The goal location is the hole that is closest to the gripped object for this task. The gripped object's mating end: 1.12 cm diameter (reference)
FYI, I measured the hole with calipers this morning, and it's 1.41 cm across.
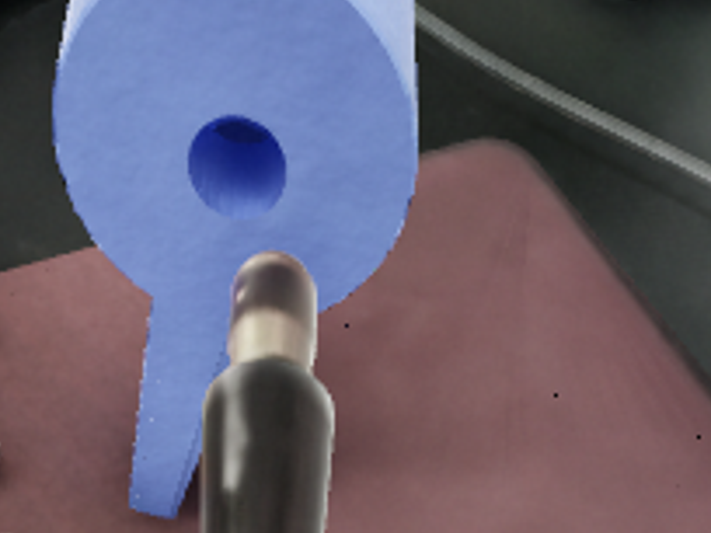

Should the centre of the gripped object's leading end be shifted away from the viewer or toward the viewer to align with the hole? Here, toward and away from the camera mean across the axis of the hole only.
Away
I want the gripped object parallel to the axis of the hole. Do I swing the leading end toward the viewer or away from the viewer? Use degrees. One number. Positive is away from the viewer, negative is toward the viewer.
-1
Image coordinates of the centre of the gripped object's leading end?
(274, 284)
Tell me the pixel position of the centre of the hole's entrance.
(237, 170)
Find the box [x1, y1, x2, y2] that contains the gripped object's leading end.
[235, 244, 314, 320]
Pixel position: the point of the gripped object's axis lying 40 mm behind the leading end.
(260, 522)
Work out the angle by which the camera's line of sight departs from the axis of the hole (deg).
33°
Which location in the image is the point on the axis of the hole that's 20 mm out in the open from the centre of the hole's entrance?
(230, 269)
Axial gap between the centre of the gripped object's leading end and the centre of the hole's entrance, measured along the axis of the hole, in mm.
24.3 mm
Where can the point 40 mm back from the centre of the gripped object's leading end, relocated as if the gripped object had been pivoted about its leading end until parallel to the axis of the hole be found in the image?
(263, 528)
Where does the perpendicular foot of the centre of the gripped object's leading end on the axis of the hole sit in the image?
(229, 292)
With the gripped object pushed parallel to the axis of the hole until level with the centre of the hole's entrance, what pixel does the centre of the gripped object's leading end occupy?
(280, 161)
